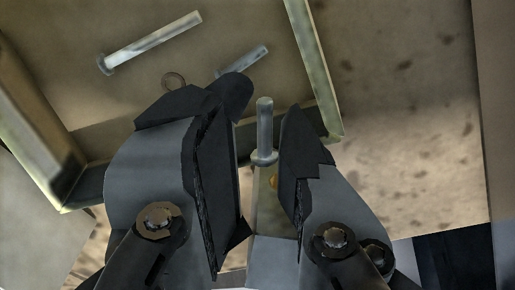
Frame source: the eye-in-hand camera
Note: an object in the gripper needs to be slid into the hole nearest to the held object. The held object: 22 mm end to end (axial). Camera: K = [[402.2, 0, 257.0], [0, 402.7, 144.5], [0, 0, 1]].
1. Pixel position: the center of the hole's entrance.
(287, 182)
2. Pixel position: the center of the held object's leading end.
(264, 158)
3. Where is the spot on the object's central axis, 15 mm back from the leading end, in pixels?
(264, 122)
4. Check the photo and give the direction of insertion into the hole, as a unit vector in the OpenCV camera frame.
[-0.14, 0.83, 0.55]
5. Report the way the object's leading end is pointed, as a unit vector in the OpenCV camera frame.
[0.01, 0.78, 0.63]
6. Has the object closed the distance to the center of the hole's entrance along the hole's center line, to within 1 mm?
no
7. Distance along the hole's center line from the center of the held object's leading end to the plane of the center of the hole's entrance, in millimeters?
10.6 mm
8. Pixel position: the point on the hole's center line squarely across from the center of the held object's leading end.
(293, 158)
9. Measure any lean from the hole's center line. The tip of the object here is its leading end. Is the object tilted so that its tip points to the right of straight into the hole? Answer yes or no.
yes
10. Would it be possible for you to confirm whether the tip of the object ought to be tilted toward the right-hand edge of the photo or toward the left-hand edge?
It ought to be tilted toward the left-hand edge.
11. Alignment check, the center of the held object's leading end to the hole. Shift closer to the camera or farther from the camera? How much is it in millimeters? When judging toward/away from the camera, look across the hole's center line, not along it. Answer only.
3.9 mm farther
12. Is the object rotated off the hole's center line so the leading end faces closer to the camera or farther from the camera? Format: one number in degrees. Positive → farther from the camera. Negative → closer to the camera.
6.7
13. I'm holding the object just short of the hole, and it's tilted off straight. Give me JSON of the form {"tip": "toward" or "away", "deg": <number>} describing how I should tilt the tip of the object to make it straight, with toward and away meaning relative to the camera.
{"tip": "toward", "deg": 6.7}
